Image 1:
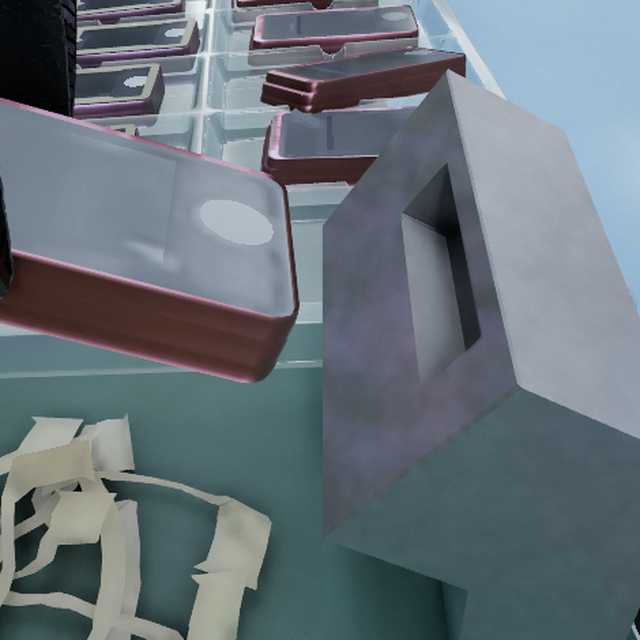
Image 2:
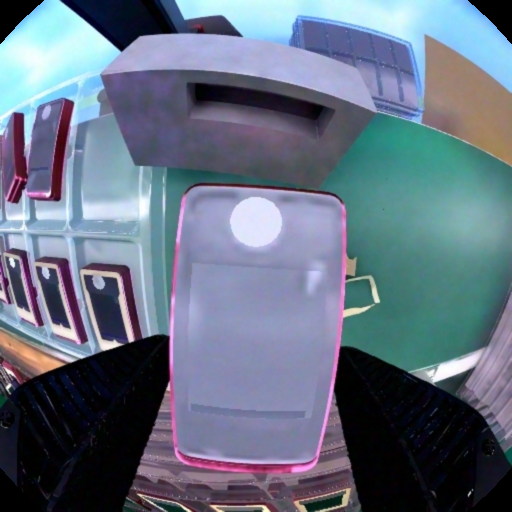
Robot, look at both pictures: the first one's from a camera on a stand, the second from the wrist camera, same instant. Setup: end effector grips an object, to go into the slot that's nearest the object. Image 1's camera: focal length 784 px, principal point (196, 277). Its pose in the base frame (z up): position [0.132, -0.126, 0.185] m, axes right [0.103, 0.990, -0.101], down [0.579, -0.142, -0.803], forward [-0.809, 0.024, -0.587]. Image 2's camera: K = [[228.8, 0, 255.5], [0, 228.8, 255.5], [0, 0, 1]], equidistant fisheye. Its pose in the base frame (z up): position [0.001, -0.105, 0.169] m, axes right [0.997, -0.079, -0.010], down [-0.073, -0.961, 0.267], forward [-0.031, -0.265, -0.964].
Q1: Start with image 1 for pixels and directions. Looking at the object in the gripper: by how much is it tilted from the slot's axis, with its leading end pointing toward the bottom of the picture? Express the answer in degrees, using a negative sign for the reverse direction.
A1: -9
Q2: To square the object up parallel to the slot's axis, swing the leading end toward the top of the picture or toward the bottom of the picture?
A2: Down
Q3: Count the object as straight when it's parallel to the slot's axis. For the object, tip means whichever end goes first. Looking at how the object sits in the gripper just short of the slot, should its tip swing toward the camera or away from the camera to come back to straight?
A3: Its tip should swing 4° away from the camera.
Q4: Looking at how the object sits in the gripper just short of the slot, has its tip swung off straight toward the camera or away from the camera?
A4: Its tip has swung 4° toward the camera.
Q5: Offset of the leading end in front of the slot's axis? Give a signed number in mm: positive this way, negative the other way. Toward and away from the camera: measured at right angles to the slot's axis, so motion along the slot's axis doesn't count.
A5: -3.0
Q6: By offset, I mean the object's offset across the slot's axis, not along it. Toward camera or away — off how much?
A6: 3.0 mm away from the camera.
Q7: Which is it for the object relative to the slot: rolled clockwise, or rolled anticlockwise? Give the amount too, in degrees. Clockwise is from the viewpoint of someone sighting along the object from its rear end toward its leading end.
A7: Anticlockwise, 9 degrees
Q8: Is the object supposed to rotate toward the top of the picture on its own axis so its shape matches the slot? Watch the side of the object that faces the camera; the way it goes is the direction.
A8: No
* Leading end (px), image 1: (281, 274)
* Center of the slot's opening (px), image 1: (434, 266)
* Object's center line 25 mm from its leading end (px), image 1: (162, 243)
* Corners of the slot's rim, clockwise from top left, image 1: (446, 161), (481, 337), (420, 390), (400, 213)
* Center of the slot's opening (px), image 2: (259, 109)
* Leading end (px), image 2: (264, 194)
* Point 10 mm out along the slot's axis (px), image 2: (257, 126)
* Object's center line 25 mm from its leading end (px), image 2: (259, 267)
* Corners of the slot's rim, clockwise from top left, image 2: (185, 82), (336, 110), (319, 140), (187, 118)
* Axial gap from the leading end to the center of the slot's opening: 28.6 mm
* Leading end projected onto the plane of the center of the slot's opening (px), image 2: (268, 136)
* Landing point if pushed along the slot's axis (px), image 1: (398, 325)
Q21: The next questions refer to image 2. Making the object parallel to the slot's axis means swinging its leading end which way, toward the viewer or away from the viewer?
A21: Away
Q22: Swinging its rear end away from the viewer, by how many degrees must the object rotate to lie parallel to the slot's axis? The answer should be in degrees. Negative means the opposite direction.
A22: -10
